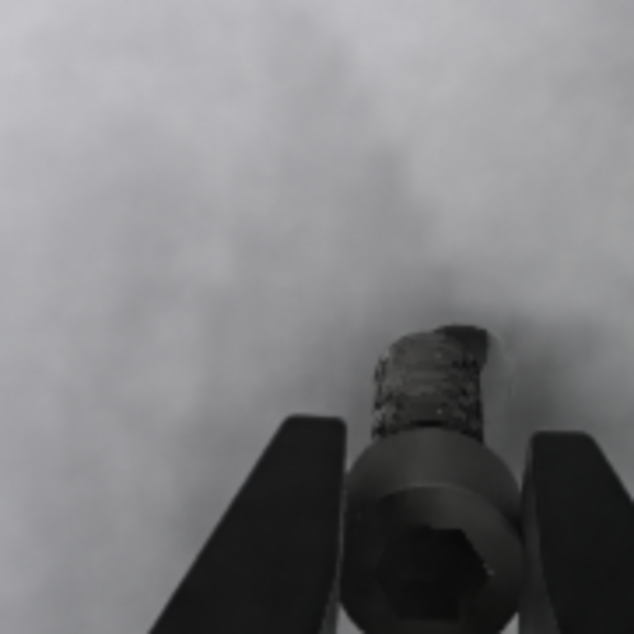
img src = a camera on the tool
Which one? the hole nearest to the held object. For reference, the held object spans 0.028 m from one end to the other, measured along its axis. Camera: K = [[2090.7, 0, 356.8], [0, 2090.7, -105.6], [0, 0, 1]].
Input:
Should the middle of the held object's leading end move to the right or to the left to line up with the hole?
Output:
Right
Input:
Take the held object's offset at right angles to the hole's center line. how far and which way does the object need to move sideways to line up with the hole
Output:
3.2 mm right
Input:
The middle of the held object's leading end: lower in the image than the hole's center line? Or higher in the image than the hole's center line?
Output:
Higher
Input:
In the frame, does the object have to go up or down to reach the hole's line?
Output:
It has to go down in the frame.
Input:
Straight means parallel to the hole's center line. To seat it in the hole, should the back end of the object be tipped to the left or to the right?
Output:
right
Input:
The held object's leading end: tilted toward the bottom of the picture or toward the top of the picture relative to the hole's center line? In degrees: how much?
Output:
Up, 9°
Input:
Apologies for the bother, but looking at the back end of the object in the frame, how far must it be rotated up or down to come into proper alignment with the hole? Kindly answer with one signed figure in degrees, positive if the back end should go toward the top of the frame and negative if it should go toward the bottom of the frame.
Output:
+9°
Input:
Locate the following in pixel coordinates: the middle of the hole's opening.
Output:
x=457, y=380
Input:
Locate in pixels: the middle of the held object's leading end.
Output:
x=426, y=376
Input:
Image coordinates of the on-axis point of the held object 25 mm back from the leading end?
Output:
x=430, y=547
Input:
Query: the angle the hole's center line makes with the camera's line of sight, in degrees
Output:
21°
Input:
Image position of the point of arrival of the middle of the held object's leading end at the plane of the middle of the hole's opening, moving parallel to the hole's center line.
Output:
x=417, y=362
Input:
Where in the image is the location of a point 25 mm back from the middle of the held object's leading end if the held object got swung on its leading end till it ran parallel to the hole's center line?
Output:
x=494, y=491
